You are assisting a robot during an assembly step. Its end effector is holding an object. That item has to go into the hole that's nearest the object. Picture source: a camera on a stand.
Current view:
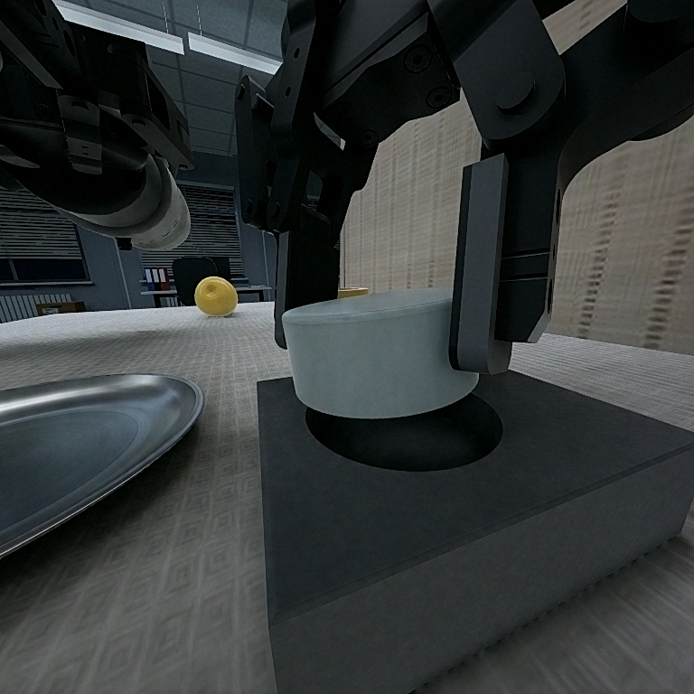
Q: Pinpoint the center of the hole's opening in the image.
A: (397, 407)
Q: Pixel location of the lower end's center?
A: (382, 374)
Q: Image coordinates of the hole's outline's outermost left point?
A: (309, 402)
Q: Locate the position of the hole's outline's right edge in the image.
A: (496, 412)
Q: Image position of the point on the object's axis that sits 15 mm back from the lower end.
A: (377, 324)
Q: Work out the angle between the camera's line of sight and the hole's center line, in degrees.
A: 63
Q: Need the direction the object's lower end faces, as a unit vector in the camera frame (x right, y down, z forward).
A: [0.13, 0.96, 0.25]
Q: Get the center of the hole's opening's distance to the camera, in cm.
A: 8.1 cm
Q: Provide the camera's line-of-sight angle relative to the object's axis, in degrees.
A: 69
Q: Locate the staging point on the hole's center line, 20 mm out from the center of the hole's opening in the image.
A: (399, 340)
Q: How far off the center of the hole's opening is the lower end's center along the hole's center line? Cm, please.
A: 0.90 cm
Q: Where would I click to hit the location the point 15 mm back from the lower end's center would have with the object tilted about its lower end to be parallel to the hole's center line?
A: (382, 324)
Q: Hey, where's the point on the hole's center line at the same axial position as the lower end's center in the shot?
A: (398, 378)
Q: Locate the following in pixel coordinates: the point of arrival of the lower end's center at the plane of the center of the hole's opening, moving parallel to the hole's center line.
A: (382, 401)
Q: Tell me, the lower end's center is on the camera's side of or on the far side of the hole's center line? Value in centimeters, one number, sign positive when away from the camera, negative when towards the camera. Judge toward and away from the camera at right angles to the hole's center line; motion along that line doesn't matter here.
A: 0.32
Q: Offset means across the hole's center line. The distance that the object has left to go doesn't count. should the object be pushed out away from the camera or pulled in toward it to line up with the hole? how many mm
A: pulled in toward the camera, 3.2 mm
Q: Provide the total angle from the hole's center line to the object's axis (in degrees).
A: 6
